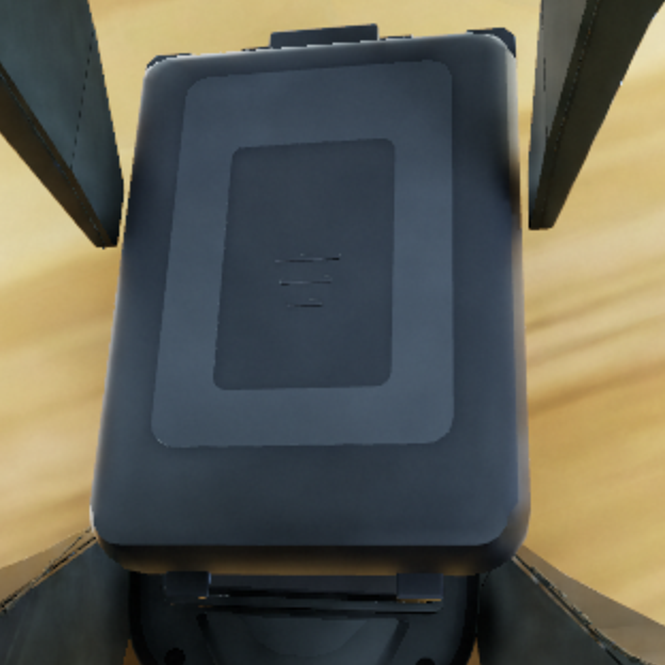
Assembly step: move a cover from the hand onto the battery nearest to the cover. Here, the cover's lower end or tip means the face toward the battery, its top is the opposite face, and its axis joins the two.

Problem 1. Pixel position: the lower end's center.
(315, 300)

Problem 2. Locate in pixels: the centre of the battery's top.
(312, 417)

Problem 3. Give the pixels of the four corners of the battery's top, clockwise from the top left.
(204, 252), (436, 266), (433, 600), (172, 588)

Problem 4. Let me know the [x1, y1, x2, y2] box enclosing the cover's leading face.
[85, 42, 533, 602]

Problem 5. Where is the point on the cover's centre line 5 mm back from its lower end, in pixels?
(310, 277)

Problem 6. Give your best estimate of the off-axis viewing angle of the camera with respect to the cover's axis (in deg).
36.6 deg

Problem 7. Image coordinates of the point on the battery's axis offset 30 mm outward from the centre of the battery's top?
(312, 334)

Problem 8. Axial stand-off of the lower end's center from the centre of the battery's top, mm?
39 mm

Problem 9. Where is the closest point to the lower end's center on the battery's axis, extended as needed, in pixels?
(312, 299)

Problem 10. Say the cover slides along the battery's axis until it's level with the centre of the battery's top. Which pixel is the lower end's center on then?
(314, 418)

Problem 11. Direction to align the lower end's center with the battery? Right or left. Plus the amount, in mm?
0 mm

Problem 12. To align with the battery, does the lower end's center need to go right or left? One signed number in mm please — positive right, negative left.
0

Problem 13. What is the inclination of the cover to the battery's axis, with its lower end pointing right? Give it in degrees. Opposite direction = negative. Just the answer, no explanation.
8.4

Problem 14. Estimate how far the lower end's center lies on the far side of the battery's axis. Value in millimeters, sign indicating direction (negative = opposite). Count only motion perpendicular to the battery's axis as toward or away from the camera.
0
